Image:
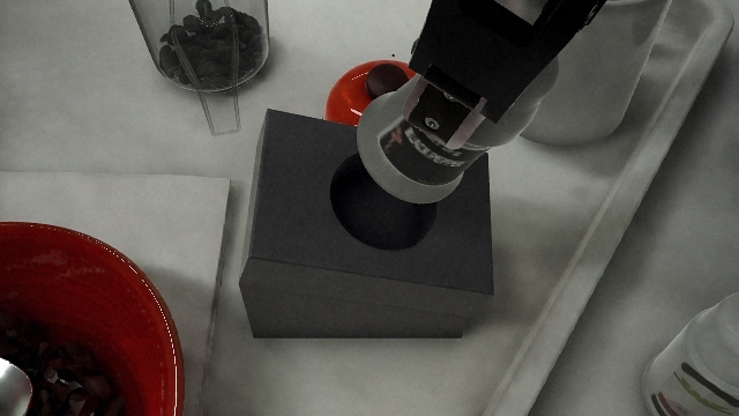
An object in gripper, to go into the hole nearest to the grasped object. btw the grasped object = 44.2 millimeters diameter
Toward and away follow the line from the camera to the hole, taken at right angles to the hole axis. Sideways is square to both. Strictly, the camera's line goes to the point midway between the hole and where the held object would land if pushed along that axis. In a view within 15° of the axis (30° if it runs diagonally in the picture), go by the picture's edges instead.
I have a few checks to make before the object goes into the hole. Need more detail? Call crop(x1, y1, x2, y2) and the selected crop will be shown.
crop(300, 70, 540, 310)
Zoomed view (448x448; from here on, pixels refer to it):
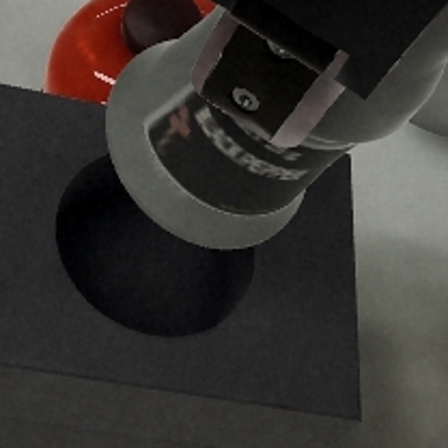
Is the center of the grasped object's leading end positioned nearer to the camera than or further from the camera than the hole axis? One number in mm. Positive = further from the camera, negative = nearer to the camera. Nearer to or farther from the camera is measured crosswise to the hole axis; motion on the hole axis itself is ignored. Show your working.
Leading end at (205, 145), hole at (157, 240)
Gap along the axis ≈ 34.4 mm
Pushed straight in, it lands at (153, 225)
Its miss has a component of 10.2 px further from the camera
Scale that way ≈ 3.84 px/mm
Offset = 10.2 / 3.84 = 2.7 mm
Answer: 2.7
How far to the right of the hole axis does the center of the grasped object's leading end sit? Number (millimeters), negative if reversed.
-2.4
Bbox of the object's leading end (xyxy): [103, 45, 301, 250]
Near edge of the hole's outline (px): (106, 316)
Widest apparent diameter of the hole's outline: 209 px
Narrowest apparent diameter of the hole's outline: 176 px
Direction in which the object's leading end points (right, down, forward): [-0.42, 0.34, 0.84]
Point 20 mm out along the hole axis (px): (186, 196)
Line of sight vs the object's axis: 38 degrees
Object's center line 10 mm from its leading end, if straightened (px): (222, 119)
